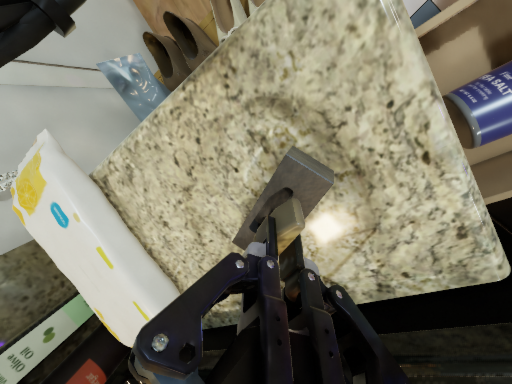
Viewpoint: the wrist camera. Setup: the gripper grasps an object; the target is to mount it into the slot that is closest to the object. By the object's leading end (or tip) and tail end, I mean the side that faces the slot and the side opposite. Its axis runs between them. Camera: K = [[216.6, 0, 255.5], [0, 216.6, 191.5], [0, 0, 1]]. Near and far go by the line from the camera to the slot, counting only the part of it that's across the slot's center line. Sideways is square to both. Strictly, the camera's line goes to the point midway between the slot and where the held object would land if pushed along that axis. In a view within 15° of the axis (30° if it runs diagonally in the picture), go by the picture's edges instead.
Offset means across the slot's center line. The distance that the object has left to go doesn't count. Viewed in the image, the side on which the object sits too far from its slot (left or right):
Right
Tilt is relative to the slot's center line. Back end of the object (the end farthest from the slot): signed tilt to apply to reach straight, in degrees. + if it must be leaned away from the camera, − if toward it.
-8°
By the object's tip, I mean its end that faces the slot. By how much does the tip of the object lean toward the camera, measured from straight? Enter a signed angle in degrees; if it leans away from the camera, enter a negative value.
8°
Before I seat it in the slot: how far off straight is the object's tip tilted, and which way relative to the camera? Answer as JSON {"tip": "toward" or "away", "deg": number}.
{"tip": "toward", "deg": 8}
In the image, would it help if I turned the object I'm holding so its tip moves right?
Yes
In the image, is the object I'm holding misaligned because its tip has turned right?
No
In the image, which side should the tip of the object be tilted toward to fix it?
Right
